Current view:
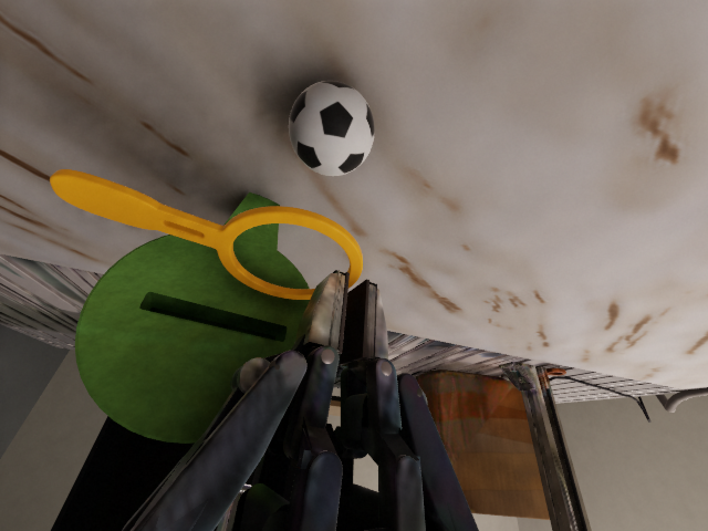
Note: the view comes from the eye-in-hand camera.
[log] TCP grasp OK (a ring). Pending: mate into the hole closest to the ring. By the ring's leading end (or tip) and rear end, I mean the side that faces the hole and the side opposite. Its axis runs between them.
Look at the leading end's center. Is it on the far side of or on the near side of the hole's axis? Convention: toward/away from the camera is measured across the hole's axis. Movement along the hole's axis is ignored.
Far side

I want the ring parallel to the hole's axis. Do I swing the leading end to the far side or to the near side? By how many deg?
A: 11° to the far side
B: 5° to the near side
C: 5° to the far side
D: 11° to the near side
C
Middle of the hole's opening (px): x=221, y=318
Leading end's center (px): x=272, y=292
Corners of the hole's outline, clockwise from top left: x=147, y=291, x=287, y=326, x=284, y=342, x=138, y=308
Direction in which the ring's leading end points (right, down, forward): [-0.50, 0.50, 0.71]
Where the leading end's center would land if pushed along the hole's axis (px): x=270, y=294
